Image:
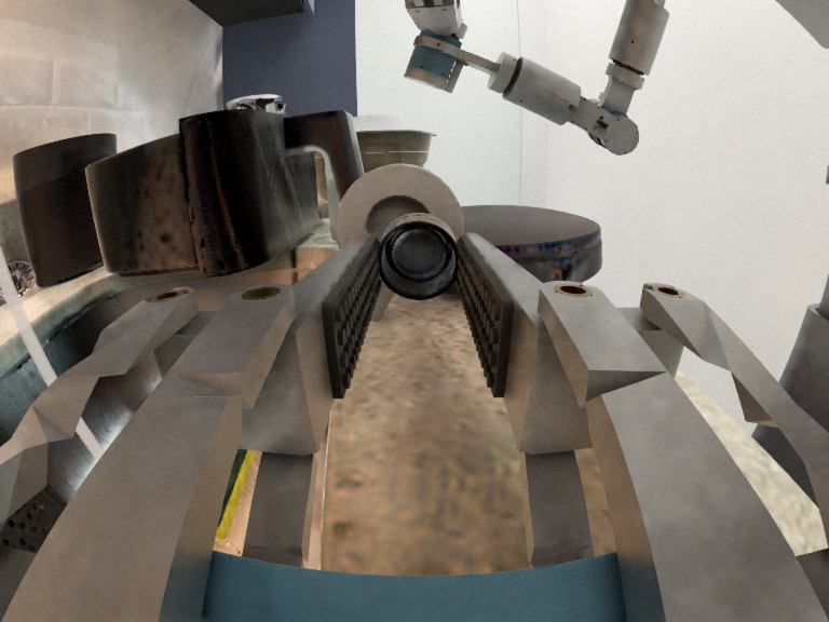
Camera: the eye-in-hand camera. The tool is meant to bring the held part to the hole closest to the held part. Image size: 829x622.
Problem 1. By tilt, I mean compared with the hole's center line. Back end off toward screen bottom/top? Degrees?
Toward screen bottom, 4°

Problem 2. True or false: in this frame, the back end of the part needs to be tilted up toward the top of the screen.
True

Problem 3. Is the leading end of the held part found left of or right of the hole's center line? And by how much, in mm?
8.5 mm right

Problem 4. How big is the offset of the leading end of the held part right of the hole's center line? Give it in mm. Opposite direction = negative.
8.5

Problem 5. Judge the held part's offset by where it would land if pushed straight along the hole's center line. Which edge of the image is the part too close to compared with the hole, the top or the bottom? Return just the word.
bottom

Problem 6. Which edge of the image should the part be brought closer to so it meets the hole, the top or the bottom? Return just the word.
top
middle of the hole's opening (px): (399, 229)
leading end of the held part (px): (418, 249)
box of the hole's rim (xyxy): [364, 195, 434, 262]
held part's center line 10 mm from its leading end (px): (418, 258)
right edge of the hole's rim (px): (434, 229)
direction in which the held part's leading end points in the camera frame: [0.01, -0.48, 0.88]

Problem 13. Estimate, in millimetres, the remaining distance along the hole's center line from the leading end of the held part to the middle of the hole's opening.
Unclear from nearly end-on: about 13 to 30 mm. A side view would help.
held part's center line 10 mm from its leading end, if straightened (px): (418, 256)
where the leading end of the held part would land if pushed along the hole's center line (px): (418, 236)
